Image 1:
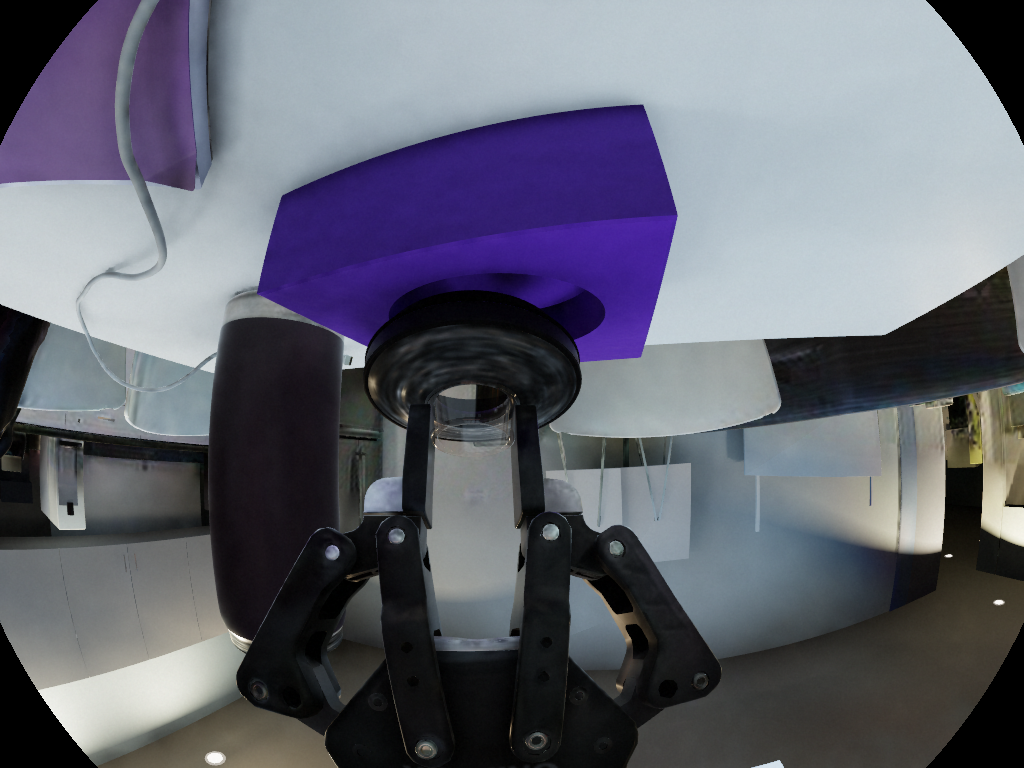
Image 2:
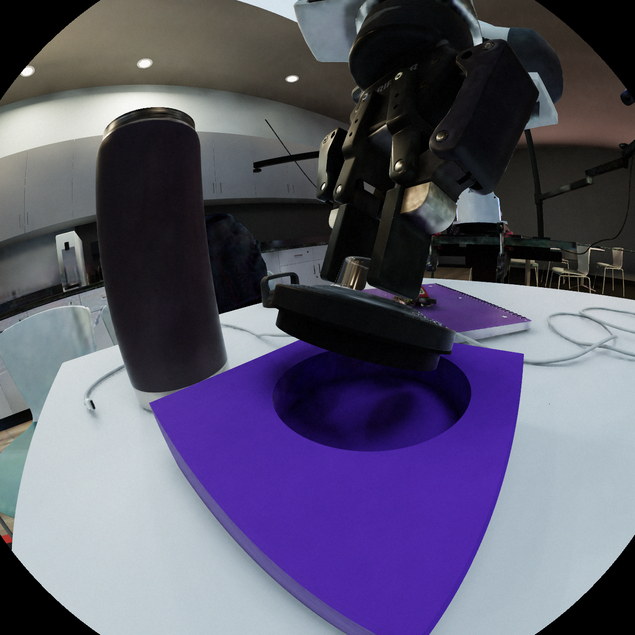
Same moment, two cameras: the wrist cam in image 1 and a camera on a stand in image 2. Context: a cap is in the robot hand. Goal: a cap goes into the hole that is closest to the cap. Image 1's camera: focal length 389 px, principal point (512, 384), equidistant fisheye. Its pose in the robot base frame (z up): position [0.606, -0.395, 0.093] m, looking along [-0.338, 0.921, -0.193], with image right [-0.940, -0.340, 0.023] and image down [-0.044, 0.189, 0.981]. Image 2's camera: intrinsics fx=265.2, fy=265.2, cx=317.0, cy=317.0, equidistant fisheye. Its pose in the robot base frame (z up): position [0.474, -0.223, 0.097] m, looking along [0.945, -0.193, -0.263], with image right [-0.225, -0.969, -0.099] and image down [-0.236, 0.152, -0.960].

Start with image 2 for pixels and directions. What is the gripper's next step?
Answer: Swing the cap's tail end 18.2° left and 13.9° toward the camera, pivoting on its leading end. Shift the cap 5.6 mm right and 7.6 mm toward the camera. Then slide it straight in.
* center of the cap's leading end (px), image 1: (472, 359)
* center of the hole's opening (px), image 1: (497, 322)
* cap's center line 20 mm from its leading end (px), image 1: (472, 406)
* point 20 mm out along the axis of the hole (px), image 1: (497, 373)
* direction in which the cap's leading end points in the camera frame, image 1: [-0.06, -0.83, 0.56]
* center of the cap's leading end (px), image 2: (356, 342)
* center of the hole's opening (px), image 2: (371, 381)
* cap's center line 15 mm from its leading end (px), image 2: (366, 308)
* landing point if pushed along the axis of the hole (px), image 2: (358, 373)
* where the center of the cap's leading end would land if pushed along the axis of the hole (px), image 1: (472, 322)
